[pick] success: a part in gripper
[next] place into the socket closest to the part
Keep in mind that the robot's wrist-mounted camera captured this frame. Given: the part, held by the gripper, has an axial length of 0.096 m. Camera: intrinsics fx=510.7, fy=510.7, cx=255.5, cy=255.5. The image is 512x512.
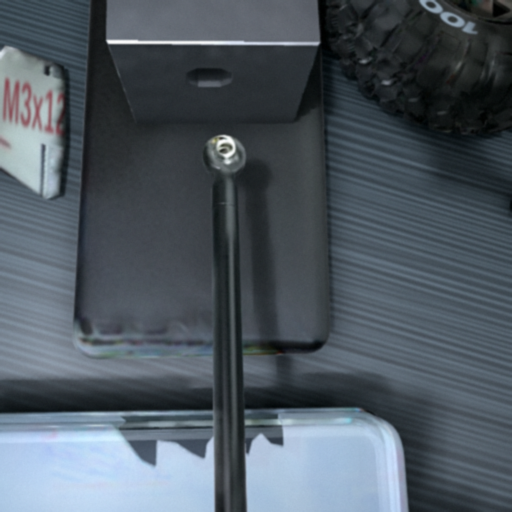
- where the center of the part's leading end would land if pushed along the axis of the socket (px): (221, 66)
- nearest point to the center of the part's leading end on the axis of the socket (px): (210, 147)
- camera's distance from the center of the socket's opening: 13.2 cm
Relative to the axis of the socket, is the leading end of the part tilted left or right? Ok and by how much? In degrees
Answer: 0 degrees
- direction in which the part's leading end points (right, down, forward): [-0.04, -0.93, 0.36]
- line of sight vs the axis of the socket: 60 degrees
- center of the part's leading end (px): (223, 138)
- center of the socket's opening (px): (209, 77)
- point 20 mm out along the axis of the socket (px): (210, 155)
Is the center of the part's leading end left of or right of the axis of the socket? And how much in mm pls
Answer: right, 3 mm
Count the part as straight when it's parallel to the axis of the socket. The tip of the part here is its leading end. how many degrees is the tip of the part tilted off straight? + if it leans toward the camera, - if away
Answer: -11°
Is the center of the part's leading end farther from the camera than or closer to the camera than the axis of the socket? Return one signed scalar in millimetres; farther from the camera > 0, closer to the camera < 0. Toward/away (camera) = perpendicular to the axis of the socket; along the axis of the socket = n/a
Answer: -5
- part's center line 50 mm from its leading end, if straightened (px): (229, 363)
